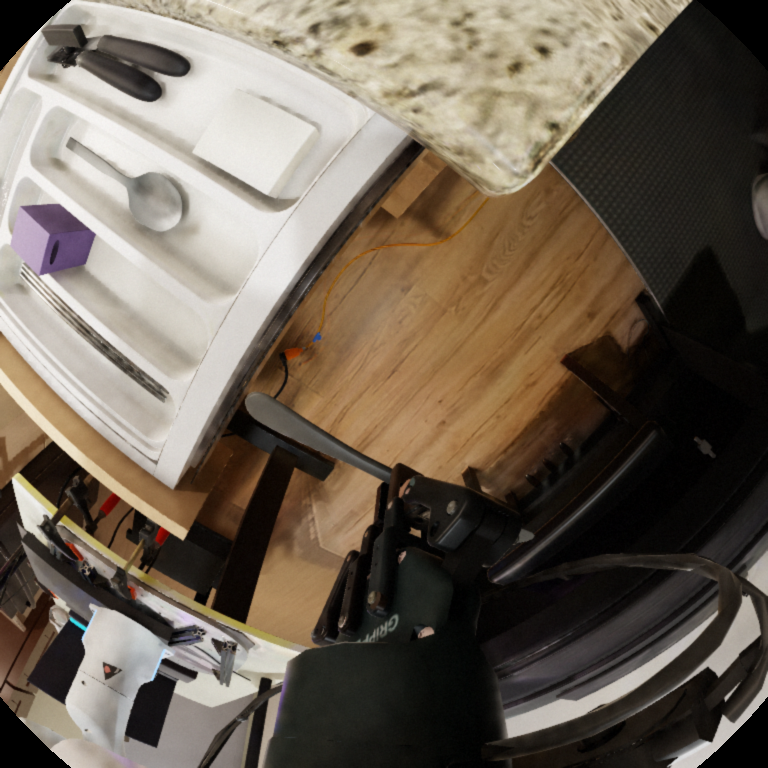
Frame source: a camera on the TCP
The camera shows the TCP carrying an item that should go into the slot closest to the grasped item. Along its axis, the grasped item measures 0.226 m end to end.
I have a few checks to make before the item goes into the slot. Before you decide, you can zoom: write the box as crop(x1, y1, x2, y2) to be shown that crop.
crop(0, 150, 450, 600)
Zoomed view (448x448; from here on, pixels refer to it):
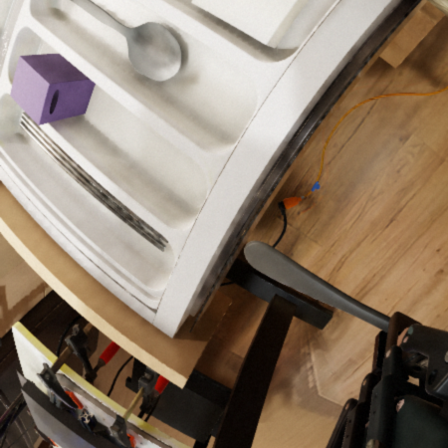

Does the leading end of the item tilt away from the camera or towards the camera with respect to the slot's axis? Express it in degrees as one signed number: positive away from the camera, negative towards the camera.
8

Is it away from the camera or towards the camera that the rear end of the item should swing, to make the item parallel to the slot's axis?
away

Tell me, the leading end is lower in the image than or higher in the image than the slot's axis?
higher

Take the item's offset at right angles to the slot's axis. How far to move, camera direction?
13.5 mm away from the camera.

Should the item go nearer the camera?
No

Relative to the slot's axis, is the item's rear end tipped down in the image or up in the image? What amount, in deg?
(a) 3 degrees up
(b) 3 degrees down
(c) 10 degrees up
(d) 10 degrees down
a

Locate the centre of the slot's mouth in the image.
x=54, y=102

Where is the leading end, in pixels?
x=245, y=246

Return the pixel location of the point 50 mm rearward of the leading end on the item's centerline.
x=316, y=287

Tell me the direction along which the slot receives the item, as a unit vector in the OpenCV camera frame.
[-0.79, -0.56, -0.26]

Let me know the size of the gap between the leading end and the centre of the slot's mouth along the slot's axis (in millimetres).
195.9 mm

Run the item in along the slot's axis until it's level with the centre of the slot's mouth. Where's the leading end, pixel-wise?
x=48, y=91

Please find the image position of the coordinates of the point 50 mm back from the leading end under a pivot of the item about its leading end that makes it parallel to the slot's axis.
x=312, y=290
